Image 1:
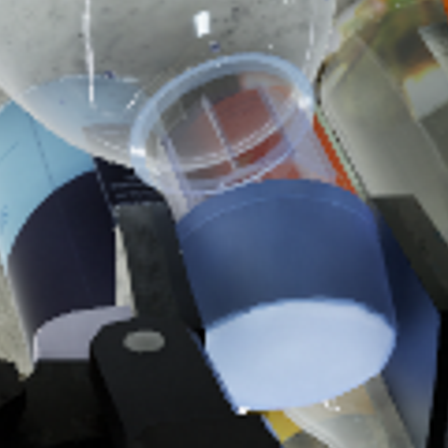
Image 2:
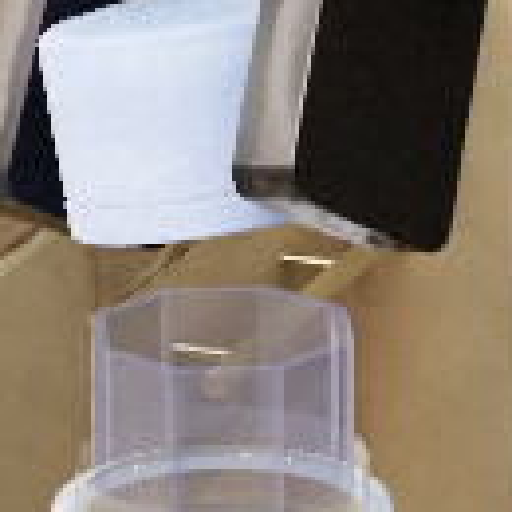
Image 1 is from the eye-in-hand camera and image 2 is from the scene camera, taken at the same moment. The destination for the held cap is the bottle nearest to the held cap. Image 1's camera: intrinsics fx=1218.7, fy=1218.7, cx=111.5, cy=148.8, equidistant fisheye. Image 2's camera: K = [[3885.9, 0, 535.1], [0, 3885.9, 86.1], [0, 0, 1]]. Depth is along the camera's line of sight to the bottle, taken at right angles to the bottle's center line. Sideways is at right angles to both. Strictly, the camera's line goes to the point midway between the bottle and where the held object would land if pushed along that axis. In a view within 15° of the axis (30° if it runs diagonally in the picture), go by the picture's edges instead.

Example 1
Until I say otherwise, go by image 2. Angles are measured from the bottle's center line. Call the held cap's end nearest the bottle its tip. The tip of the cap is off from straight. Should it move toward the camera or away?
away
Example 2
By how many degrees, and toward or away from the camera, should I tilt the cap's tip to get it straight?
8 degrees, away from the camera.
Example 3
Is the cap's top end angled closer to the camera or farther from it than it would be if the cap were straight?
It's angled farther from the camera.
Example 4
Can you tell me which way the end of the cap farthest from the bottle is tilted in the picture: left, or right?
Left
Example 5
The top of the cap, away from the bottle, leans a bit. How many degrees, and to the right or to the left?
10° to the left
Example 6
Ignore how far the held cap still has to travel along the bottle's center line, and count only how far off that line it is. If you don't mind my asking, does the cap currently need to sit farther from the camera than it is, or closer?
closer
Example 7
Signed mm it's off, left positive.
-1.6 mm
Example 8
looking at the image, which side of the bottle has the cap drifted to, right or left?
right
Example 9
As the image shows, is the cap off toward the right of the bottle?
Yes
